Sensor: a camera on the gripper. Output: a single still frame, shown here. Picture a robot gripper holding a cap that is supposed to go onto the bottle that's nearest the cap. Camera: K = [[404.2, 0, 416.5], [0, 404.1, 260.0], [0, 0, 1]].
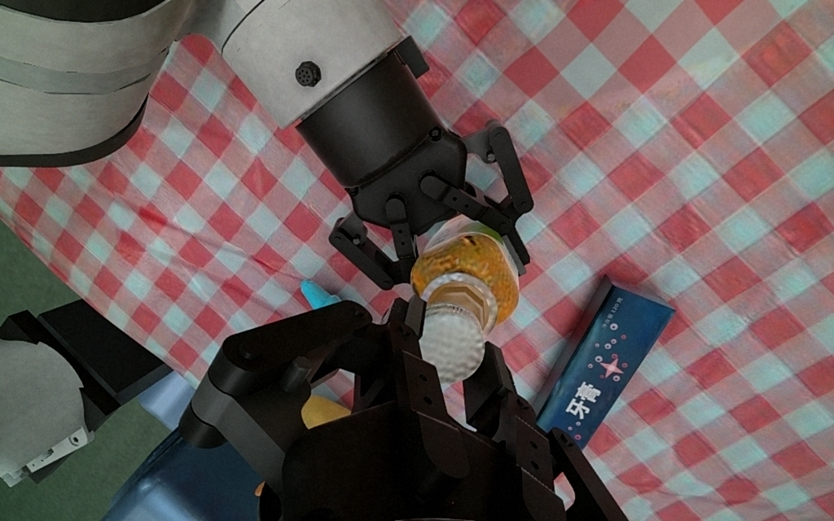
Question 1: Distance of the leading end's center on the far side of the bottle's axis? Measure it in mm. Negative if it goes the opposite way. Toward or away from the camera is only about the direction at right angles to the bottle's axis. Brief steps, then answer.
Leading end at (444, 336), bottle at (455, 318)
Gap along the axis ≈ 17.3 mm
Pushed straight on, it lands at (448, 321)
Its miss has a component of 4.3 px further from the camera
Scale that way ≈ 1.8 px/mm
Offset = 4.3 / 1.8 = 2.4 mm
=> 2.4
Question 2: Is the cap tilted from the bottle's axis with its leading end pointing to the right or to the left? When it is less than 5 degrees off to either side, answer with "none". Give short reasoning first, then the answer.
Leading end at (444, 336)
10 mm back along its center line: (444, 346)
If it were straight, that would be at (441, 346)
The difference has a component of 3.1 px to the right
At about 2.25 px/mm, that's 3.1 / 2.25 = 1.4 mm
Its tail end leans asin(1.4 / 10) = 8° that way, so its leading end points to the left
=> Left
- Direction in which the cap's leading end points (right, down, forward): [0.05, -0.27, 0.96]
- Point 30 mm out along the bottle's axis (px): (448, 346)
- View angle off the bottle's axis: 24 degrees
